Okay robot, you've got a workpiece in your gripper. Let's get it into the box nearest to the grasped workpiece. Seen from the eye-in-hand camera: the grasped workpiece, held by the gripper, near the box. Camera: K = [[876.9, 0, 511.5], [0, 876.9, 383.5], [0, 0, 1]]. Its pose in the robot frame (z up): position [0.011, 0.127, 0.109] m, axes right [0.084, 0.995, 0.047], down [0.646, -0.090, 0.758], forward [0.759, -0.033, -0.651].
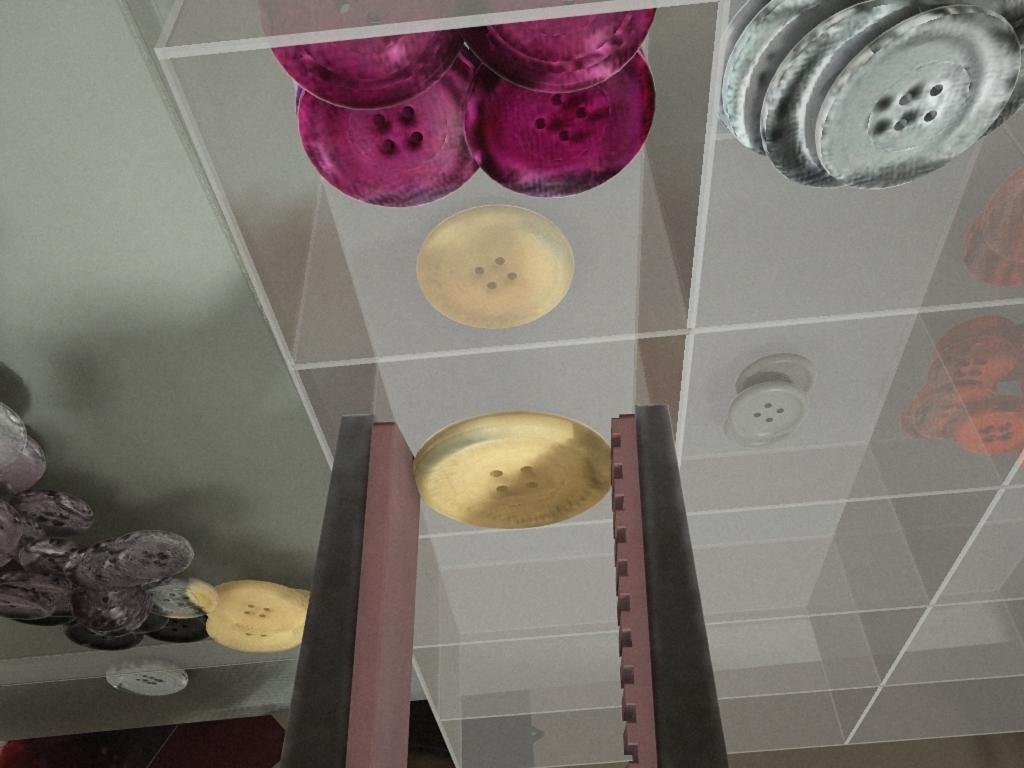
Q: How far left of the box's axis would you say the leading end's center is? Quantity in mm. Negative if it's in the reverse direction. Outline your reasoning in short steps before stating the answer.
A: Leading end at (513, 464), box at (505, 450)
Gap along the axis ≈ 8.2 mm
Pushed straight in, it lands at (511, 421)
Its miss has a component of 7.8 px right
Scale that way ≈ 6.36 px/mm
Offset = 7.8 / 6.36 = 1.2 mm
=> -1.2

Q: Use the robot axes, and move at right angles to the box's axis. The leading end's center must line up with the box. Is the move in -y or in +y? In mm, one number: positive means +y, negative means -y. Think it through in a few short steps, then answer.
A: Move right ≈ -1.2 mm, along [0.05, 1.00, 0.00]
Move away from the camera ≈ 7.6 mm, along [1.00, -0.05, 0.00]
y: -1.2 × 1.0 + 7.6 × -0.05 = -1.6 mm
=> -1.6

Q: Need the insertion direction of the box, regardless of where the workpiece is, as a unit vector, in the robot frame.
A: [0.00, 0.00, -1.00]

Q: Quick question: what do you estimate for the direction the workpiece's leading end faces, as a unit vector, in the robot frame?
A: [-0.06, 0.02, -1.00]

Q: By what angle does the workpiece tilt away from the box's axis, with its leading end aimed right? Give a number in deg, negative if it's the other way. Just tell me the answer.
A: 1

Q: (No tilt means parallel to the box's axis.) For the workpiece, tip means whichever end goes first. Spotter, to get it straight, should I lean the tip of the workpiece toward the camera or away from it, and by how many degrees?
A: Away from the camera, 4°

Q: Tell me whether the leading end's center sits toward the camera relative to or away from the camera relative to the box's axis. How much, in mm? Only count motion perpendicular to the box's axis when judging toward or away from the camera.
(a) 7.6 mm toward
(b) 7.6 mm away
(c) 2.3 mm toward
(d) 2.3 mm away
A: a
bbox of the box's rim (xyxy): [296, 333, 687, 540]
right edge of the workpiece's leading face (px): (613, 460)
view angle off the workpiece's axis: 58°
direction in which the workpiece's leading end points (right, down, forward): [-0.03, -0.80, 0.60]
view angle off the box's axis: 54°
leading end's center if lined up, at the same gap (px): (507, 493)
